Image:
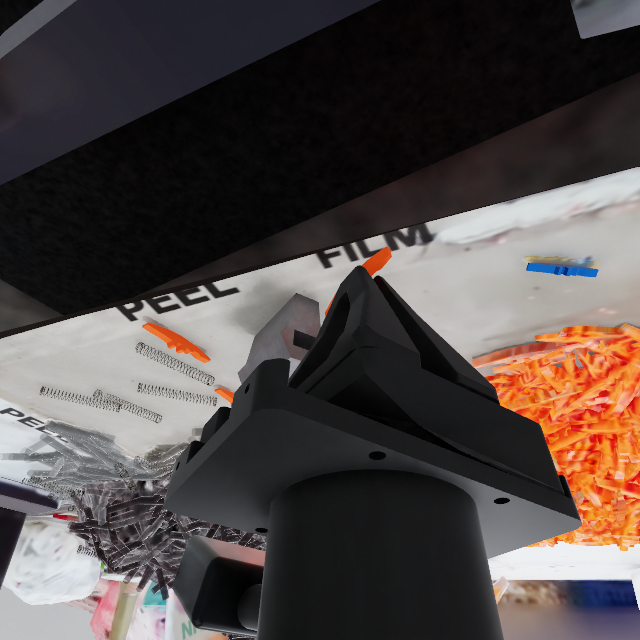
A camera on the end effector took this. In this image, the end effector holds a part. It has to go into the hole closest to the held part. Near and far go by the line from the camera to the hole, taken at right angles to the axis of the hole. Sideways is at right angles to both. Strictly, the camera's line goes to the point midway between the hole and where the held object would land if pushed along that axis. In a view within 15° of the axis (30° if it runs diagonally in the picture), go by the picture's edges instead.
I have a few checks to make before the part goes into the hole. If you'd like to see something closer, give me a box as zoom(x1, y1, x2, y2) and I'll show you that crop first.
zoom(240, 280, 340, 380)
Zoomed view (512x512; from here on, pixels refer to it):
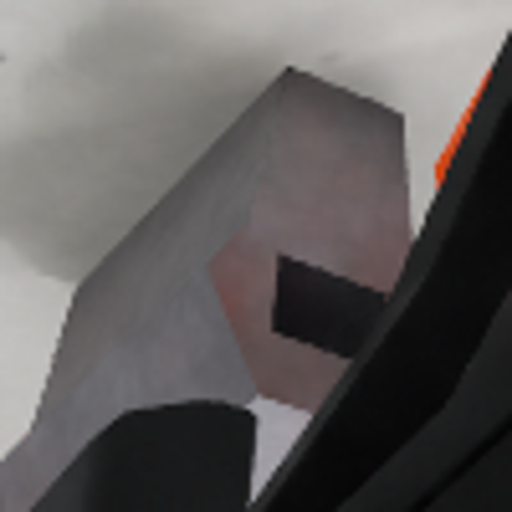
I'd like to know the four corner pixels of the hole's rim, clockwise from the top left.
[278, 252], [386, 294], [382, 371], [271, 331]
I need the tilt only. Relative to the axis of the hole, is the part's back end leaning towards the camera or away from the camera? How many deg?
away, 5 degrees
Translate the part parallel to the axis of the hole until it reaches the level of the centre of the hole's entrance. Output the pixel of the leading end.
[343, 277]
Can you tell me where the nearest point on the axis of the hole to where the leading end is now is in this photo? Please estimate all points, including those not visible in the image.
[429, 226]
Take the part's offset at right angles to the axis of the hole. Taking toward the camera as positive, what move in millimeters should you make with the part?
4.3 mm
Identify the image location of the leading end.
[442, 191]
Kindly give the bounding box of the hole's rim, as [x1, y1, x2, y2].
[271, 252, 386, 371]
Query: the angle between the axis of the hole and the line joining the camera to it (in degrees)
42 degrees
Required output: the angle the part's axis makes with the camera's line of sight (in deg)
51 degrees
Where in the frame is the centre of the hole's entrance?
[330, 312]
